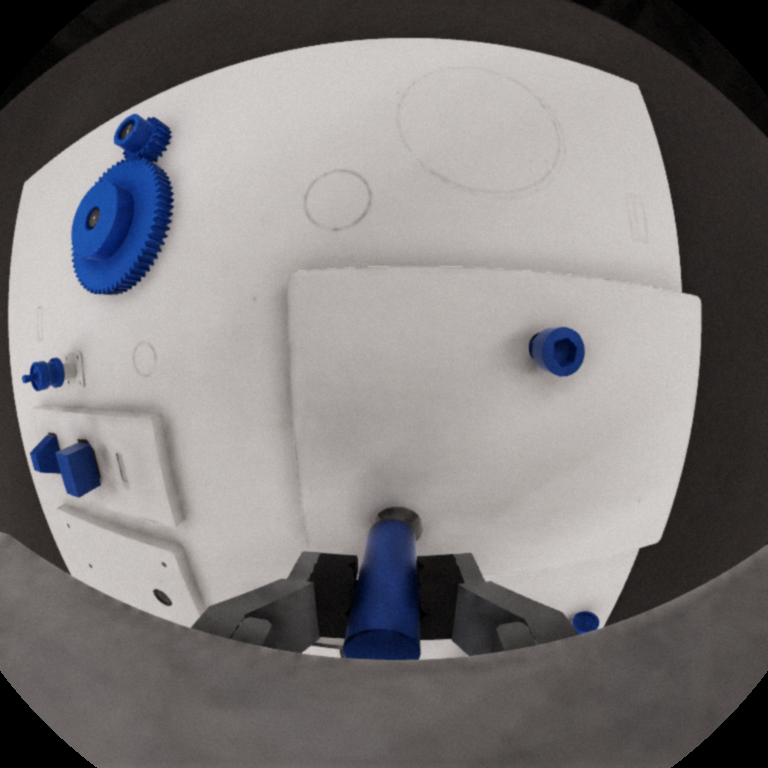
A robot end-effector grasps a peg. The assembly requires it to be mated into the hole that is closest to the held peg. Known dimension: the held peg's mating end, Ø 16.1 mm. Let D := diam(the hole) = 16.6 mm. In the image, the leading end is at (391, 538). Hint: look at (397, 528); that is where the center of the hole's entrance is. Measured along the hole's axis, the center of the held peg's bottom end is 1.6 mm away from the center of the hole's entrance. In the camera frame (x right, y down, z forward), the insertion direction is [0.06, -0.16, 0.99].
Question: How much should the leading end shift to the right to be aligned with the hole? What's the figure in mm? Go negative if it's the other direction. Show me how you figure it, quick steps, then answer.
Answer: Leading end at (391, 538), hole at (397, 528)
Gap along the axis ≈ 1.6 mm
Pushed straight in, it lands at (391, 536)
Its miss has a component of 5.3 px to the left
Scale that way ≈ 3.01 px/mm
Offset = 5.3 / 3.01 = 1.8 mm
Final answer: +1.8
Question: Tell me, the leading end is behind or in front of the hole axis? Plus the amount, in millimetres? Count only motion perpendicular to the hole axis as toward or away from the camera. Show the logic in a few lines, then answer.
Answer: Leading end at (391, 538), hole at (397, 528)
Gap along the axis ≈ 1.6 mm
Pushed straight in, it lands at (391, 536)
Its miss has a component of 8.0 px away from the viewer
Scale that way ≈ 2.38 px/mm
Offset = 8.0 / 2.38 = 3.4 mm
Final answer: behind, 3.4 mm
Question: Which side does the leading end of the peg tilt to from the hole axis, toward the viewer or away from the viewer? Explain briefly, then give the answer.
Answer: If it were straight, the peg would be seen about 36° from end-on
It's seen about 31° from end-on
Its rear end leans 36 - 31 = 5° toward the viewer, so its leading end points away from the viewer
Final answer: away
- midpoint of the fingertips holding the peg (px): (387, 574)
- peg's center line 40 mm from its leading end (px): (384, 622)
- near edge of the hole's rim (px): (398, 506)
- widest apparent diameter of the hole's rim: 51 px
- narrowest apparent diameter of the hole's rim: 41 px
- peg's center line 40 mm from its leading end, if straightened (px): (384, 632)
